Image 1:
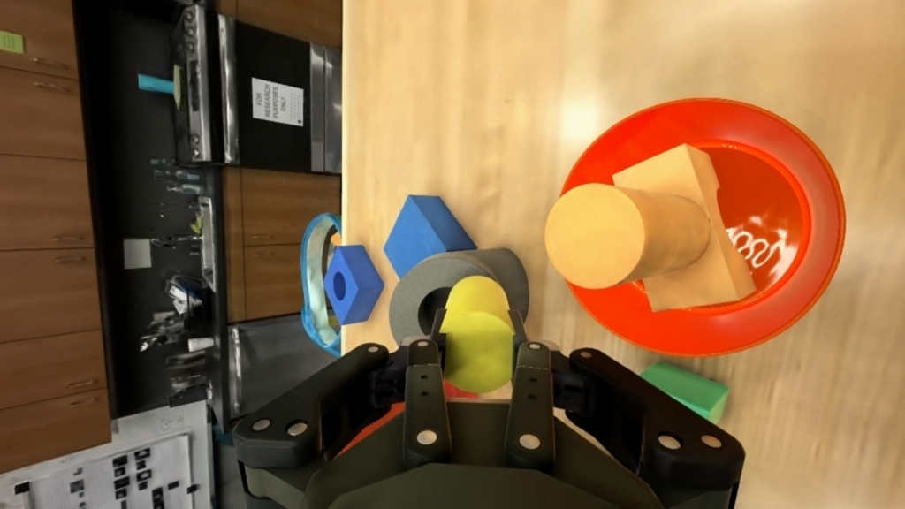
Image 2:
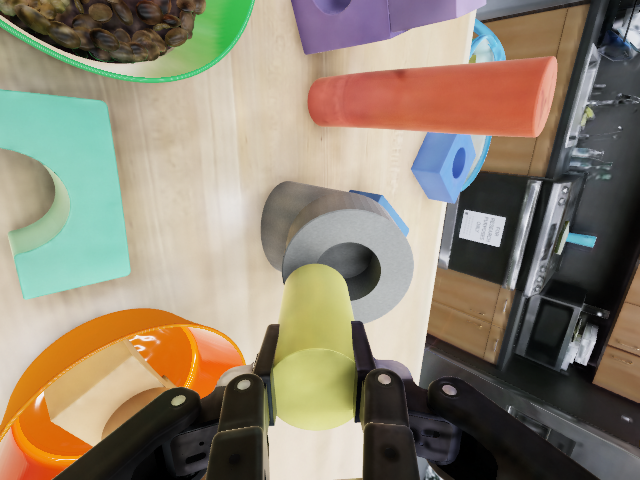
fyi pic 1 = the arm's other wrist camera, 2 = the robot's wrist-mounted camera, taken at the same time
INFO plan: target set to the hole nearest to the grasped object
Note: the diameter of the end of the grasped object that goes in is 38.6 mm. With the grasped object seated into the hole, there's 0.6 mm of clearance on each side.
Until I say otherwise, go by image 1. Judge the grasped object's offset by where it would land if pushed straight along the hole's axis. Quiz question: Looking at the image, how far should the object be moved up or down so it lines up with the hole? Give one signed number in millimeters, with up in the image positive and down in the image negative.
-10 mm

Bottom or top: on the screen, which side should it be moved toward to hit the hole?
bottom

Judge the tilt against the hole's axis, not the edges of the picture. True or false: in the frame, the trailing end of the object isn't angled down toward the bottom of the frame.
False

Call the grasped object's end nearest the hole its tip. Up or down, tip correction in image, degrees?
Down 3°

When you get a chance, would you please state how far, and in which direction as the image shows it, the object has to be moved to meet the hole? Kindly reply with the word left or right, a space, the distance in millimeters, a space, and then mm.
left 20 mm
